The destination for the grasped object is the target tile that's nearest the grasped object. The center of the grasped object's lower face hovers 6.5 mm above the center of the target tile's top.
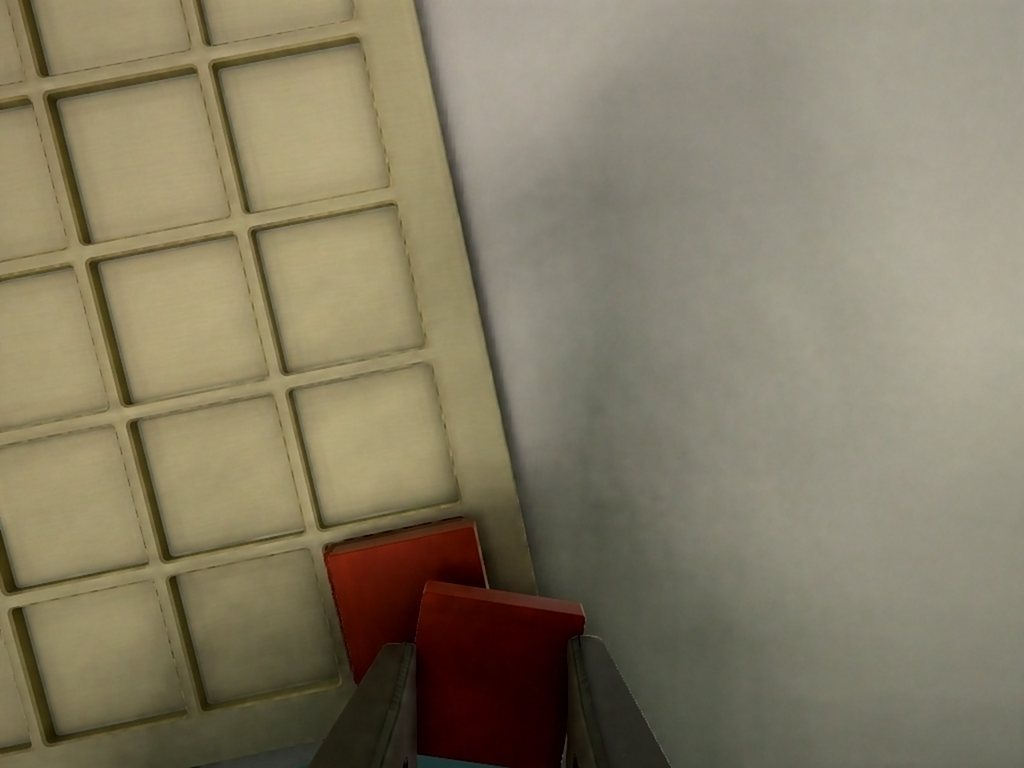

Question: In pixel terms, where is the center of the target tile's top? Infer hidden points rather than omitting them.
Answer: (415, 612)
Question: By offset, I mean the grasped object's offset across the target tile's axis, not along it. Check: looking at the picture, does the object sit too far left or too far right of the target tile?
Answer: Too far right
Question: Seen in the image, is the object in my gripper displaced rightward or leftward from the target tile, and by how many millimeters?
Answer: Rightward, 13.6 mm
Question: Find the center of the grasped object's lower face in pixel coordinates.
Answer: (492, 666)
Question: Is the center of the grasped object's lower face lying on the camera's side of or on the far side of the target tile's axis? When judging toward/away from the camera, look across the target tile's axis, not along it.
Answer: far side
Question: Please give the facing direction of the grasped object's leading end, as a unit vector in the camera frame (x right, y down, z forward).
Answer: [-0.02, -0.04, 1.00]
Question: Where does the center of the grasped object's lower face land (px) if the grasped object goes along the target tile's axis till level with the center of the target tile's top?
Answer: (492, 647)
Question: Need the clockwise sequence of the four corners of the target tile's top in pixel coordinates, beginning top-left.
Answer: (325, 556), (474, 525), (503, 667), (358, 698)
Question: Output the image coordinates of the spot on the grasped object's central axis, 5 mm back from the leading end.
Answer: (491, 683)
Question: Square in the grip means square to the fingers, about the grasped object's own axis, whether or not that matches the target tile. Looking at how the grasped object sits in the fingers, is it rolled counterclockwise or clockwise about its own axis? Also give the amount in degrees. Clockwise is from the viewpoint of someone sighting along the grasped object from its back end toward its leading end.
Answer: clockwise, 9 degrees
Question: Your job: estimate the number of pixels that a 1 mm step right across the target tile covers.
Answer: 5.9
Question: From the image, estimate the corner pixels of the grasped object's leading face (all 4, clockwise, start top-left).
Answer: (426, 578), (581, 602), (556, 753), (402, 731)
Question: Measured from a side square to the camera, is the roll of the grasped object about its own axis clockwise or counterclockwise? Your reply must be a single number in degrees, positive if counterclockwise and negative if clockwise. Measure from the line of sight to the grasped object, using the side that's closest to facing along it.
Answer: -8
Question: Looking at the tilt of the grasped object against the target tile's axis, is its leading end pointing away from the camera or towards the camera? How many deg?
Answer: away, 1 degree
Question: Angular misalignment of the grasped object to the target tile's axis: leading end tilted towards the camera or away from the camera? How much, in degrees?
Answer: away, 1 degree
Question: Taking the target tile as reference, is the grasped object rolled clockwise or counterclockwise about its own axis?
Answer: clockwise
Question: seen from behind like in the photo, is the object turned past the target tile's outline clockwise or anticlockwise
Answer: clockwise
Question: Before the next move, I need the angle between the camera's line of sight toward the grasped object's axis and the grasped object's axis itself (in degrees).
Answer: 27 degrees
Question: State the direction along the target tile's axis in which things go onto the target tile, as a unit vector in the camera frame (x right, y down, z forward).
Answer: [-0.03, -0.06, 1.00]
